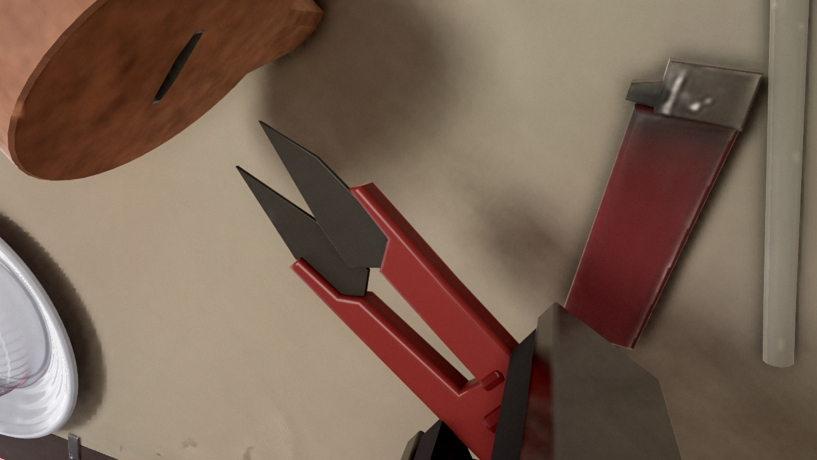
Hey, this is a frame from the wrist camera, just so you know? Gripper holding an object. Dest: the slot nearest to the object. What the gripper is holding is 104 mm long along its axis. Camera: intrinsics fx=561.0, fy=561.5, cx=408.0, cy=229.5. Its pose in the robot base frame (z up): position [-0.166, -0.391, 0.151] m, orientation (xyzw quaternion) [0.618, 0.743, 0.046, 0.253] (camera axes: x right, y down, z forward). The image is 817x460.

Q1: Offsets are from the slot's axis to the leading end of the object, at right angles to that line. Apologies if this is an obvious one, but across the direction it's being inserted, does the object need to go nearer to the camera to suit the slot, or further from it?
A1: further
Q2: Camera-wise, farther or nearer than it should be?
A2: Nearer
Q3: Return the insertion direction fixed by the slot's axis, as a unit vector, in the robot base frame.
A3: [-0.61, -0.79, 0.00]
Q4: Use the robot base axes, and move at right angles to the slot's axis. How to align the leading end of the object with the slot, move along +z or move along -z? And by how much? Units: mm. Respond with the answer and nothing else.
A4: -z, 5 mm
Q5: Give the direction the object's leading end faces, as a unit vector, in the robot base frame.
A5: [-0.49, -0.85, -0.19]
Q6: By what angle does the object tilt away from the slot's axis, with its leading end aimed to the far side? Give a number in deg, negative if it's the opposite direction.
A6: 14
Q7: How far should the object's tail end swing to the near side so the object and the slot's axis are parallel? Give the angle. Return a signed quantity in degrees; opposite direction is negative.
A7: -14
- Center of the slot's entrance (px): x=176, y=68
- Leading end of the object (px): x=247, y=143
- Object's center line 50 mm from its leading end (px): x=425, y=332
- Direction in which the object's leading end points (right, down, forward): [-0.69, -0.71, 0.16]
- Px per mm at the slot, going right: 5.0
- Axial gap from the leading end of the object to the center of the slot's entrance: 22 mm
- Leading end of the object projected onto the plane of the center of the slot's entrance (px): x=167, y=58
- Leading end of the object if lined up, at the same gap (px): x=251, y=149
